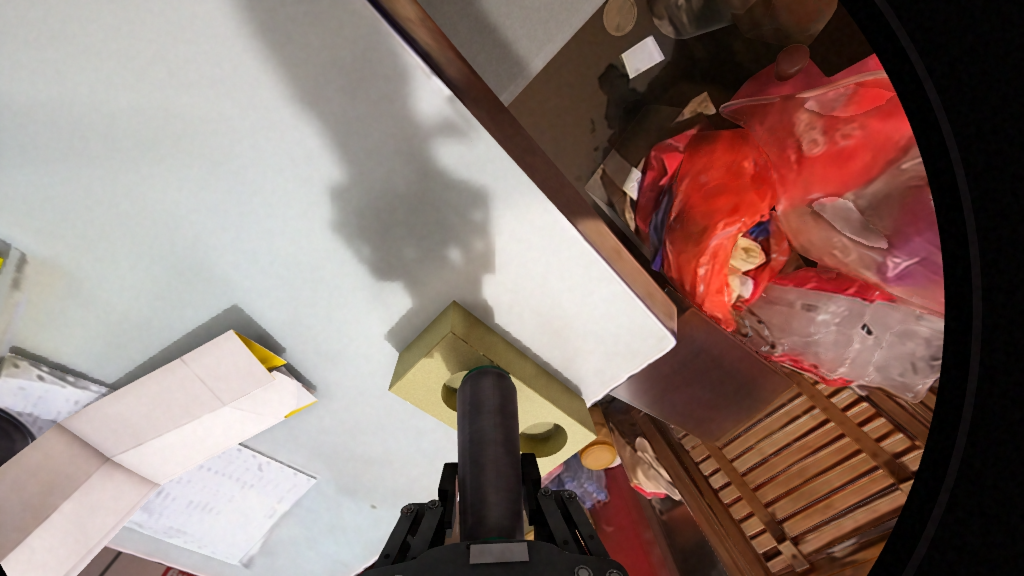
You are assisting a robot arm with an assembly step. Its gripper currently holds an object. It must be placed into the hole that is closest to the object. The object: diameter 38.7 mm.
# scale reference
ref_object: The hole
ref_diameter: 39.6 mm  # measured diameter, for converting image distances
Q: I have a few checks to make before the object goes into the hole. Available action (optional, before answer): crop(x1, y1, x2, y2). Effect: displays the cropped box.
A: crop(310, 256, 630, 576)
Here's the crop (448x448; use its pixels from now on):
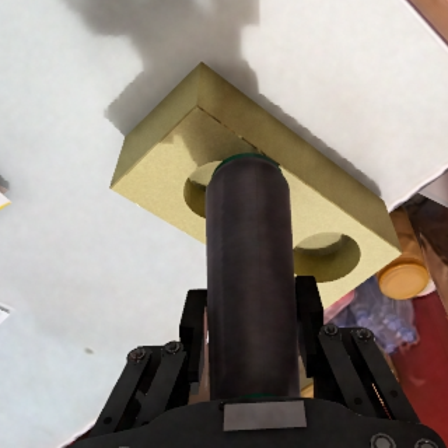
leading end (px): (247, 182)
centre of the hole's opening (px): (223, 192)
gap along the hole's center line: 6.6 mm
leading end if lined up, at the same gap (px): (223, 202)
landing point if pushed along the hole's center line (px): (247, 172)
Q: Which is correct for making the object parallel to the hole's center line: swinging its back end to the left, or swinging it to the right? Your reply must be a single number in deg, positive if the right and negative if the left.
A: 0
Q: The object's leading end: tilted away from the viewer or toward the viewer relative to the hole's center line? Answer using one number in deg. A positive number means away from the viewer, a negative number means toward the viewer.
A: 1
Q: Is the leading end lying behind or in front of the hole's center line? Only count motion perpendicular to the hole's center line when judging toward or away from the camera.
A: in front
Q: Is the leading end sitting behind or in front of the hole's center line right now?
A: in front
